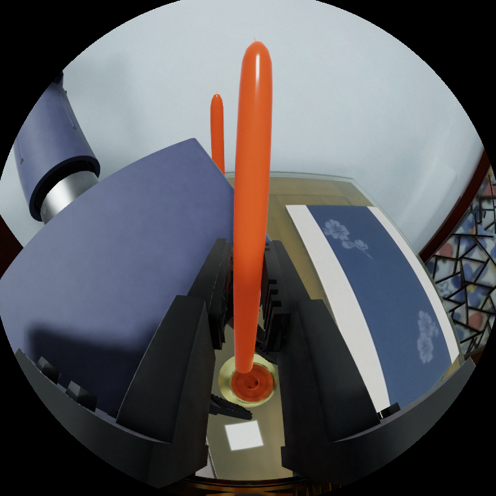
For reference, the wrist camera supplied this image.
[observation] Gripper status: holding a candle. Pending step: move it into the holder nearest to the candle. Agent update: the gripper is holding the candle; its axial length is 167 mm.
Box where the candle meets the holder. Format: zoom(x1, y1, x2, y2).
zoom(210, 310, 320, 420)
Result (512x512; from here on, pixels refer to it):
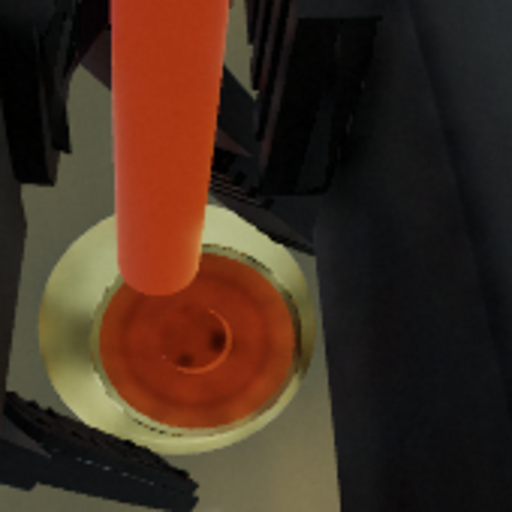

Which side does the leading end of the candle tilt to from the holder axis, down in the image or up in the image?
Down

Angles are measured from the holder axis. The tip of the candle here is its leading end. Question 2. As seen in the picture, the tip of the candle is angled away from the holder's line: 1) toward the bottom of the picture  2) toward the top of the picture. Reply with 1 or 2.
1

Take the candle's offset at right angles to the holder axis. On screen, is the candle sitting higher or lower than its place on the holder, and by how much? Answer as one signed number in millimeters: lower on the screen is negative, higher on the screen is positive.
+12.9 mm

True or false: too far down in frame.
False

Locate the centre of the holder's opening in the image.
(197,341)

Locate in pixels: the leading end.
(157,264)

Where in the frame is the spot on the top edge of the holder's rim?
(196,255)

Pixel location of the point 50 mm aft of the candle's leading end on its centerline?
(167,44)

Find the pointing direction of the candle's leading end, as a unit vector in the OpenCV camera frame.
[-0.04, 0.91, 0.42]

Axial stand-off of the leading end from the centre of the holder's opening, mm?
Unclear when looking along the axis: roughly 19 to 34 mm. A look from the side would help.

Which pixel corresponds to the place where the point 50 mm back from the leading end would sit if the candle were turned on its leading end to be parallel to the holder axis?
(171,240)

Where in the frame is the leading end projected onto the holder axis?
(207,347)

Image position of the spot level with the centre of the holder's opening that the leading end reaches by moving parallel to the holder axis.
(154,269)

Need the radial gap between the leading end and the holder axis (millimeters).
14.7 mm
